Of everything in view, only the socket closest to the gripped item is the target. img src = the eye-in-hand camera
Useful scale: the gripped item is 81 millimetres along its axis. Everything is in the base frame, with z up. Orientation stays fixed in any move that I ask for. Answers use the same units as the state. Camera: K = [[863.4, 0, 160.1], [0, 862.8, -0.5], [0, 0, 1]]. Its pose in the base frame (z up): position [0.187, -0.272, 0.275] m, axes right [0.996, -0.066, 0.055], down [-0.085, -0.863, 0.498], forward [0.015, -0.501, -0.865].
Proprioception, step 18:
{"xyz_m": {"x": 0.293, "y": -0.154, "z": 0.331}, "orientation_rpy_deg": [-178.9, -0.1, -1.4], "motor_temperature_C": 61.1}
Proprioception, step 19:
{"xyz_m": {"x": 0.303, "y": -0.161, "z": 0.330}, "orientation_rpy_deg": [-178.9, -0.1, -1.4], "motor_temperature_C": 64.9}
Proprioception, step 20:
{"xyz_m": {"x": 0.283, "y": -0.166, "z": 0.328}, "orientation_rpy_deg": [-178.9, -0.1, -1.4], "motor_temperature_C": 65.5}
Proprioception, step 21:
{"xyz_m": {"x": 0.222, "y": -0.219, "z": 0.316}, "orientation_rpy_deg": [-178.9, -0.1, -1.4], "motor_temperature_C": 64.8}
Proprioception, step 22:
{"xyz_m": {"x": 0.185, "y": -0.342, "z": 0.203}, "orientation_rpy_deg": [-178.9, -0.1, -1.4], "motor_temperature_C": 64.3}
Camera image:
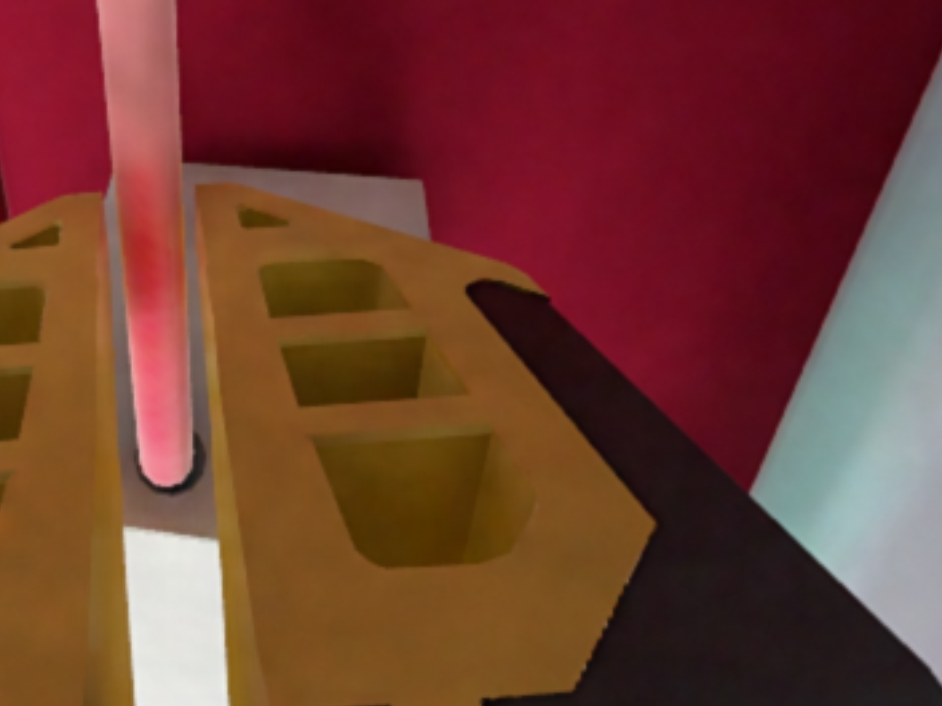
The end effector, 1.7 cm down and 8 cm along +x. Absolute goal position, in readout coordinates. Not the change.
{"x": 0.265, "y": -0.342, "z": 0.186}
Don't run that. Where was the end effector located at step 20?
{"x": 0.283, "y": -0.166, "z": 0.328}
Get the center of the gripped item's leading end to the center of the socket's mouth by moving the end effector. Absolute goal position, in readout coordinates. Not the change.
{"x": 0.185, "y": -0.346, "z": 0.200}
